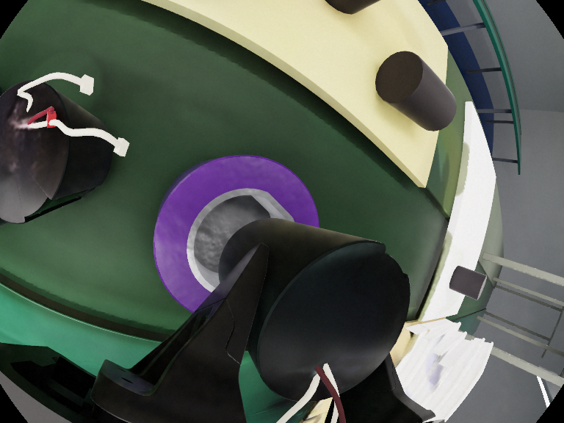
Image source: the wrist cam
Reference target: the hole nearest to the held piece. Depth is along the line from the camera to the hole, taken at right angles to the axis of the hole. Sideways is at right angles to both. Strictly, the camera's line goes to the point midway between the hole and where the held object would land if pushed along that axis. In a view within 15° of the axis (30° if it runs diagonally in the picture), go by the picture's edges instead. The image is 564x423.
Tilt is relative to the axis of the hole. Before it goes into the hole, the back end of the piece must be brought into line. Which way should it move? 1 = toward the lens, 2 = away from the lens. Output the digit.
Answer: 2

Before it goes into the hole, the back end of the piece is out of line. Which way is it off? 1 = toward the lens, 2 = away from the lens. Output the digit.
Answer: 1

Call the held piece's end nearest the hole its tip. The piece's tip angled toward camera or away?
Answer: away

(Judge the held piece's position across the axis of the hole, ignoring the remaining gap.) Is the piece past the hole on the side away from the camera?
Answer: Yes

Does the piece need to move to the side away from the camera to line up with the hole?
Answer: No

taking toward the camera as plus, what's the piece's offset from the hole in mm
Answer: -20.3 mm
